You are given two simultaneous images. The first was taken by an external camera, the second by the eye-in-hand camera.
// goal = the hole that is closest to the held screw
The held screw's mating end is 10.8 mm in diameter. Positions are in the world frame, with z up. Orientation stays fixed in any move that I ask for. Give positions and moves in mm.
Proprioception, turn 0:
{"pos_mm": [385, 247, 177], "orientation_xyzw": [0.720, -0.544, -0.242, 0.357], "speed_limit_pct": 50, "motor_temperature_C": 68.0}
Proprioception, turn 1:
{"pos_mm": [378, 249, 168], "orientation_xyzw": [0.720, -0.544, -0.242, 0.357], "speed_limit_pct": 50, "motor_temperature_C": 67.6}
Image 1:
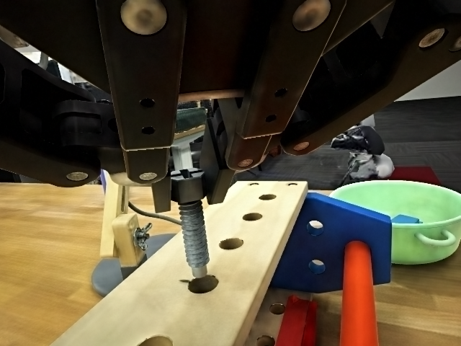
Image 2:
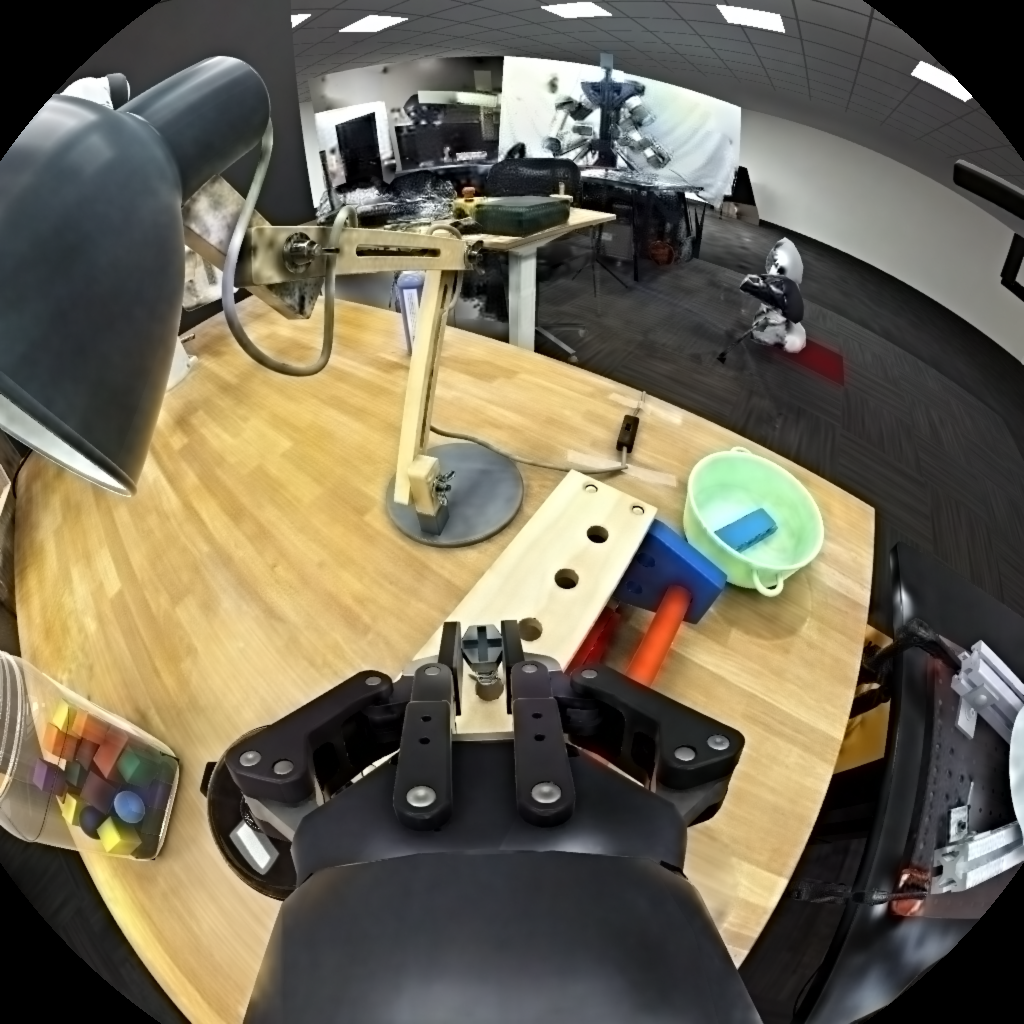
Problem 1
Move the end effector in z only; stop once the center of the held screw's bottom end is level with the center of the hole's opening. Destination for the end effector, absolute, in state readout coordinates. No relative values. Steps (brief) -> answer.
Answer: Now at [378, 249, 168]
Move by [0, 0, -3]
x: 378 + 0 = 378
y: 249 + 0 = 249
z: 168 - 3 = 165
=> [378, 249, 165]

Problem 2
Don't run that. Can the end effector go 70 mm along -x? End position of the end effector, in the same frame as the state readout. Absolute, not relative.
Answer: [308, 249, 168]
